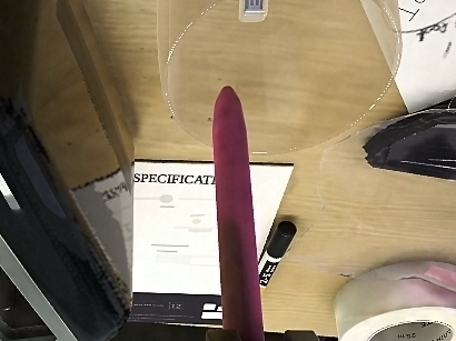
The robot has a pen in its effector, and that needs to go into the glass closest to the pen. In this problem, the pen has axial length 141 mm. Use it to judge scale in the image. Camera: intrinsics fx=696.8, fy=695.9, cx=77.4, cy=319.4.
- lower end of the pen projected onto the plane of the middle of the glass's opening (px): (224, 39)
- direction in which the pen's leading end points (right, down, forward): [0.04, -0.89, 0.45]
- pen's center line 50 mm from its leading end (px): (236, 222)
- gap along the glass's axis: 22 mm
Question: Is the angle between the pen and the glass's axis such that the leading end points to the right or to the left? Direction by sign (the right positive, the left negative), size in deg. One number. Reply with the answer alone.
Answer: 0
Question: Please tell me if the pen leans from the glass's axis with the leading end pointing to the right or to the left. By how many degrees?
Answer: 0°
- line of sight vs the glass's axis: 44°
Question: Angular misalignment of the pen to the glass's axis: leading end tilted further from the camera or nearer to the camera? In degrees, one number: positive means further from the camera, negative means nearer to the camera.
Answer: -2
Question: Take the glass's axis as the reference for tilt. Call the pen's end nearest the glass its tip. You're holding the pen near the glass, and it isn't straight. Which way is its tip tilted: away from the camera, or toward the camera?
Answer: toward
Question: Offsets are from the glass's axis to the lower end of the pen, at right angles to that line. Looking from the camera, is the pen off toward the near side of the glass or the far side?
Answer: Near side
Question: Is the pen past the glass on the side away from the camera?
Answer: No
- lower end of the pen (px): (227, 87)
